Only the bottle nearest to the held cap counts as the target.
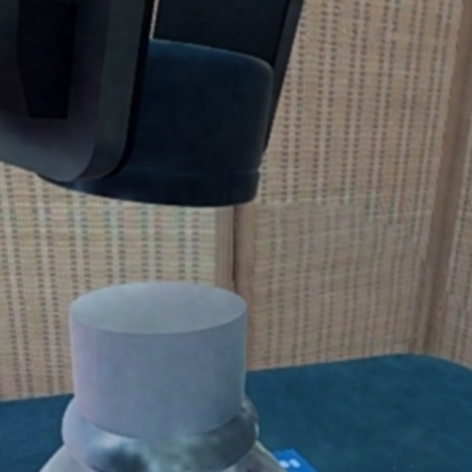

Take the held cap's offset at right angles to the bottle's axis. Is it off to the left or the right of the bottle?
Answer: left
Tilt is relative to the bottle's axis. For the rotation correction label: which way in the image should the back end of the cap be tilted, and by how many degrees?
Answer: Left, 7°
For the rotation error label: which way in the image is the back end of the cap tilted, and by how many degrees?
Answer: Right, 7°
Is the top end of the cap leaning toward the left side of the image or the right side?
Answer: Right side
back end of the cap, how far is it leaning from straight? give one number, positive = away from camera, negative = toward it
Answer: -5°
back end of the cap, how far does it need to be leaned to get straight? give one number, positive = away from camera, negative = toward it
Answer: +5°
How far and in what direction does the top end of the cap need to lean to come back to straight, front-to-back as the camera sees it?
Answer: 5° away from the camera
